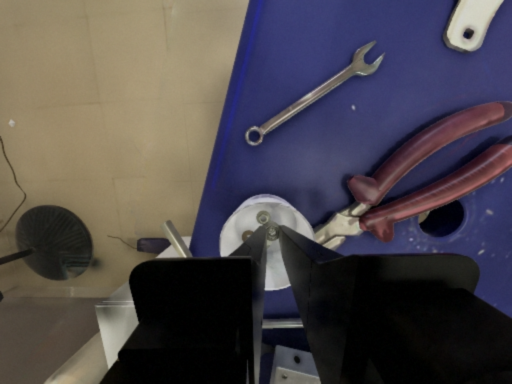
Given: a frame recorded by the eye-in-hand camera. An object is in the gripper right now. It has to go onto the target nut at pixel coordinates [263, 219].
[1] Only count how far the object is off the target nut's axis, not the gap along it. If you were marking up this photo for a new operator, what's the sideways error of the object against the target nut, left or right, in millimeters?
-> Right, 5.9 mm
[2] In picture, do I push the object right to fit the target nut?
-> No
